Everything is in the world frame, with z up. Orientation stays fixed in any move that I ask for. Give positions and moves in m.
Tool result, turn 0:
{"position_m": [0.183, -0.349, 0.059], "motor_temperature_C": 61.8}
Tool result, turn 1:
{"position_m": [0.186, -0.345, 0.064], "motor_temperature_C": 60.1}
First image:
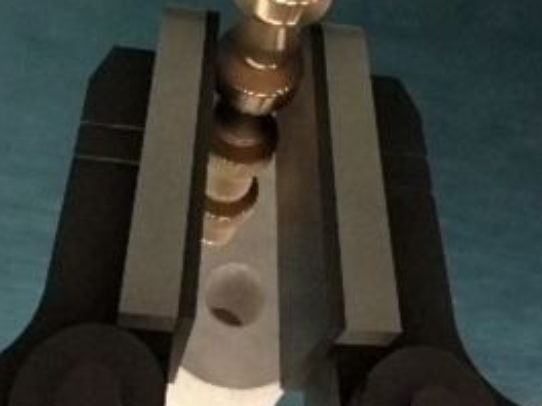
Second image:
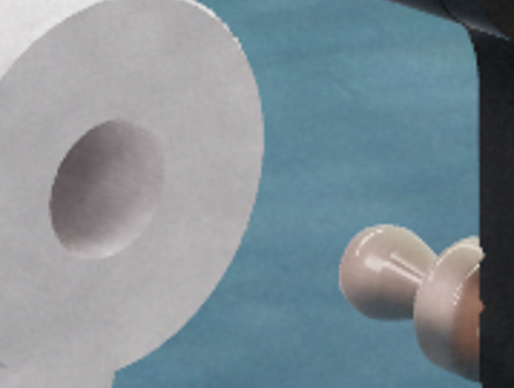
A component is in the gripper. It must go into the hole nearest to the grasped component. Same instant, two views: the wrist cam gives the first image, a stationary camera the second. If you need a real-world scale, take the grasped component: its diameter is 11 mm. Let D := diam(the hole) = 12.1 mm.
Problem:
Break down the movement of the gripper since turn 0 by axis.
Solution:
[0.003, 0.004, 0.005]
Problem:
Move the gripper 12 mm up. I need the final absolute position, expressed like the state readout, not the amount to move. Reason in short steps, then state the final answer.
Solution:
Now at [0.186, -0.345, 0.064]
Move by [0.000, 0.000, 0.012]
x: 0.186 + 0.000 = 0.186
y: -0.345 + 0.000 = -0.345
z: 0.064 + 0.012 = 0.076
=> [0.186, -0.345, 0.076]
